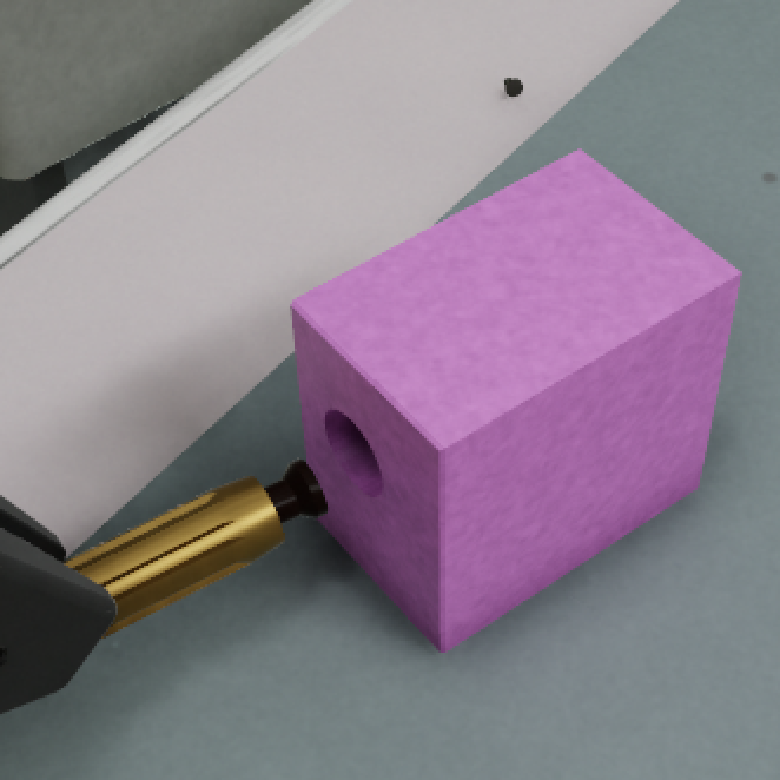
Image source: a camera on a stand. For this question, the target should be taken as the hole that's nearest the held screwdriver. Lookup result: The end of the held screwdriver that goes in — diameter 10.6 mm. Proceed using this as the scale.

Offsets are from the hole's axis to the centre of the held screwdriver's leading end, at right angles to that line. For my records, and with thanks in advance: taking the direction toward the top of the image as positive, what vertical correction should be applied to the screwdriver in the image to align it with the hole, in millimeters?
+1.1 mm
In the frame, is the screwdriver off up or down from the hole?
down
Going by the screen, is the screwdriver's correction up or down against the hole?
The correction is up on the screen.
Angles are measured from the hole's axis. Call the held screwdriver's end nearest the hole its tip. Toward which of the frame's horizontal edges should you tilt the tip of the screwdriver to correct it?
Toward the top edge
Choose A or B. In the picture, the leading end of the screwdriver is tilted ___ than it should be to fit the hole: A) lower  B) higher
A
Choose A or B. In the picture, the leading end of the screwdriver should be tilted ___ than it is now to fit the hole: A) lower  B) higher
B
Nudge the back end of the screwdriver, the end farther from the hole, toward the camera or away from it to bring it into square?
Toward the camera
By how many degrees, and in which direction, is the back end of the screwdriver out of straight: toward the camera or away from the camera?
6°, away from the camera
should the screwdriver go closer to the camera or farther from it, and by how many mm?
closer to the camera, 1.8 mm
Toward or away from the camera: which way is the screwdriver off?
Away from the camera
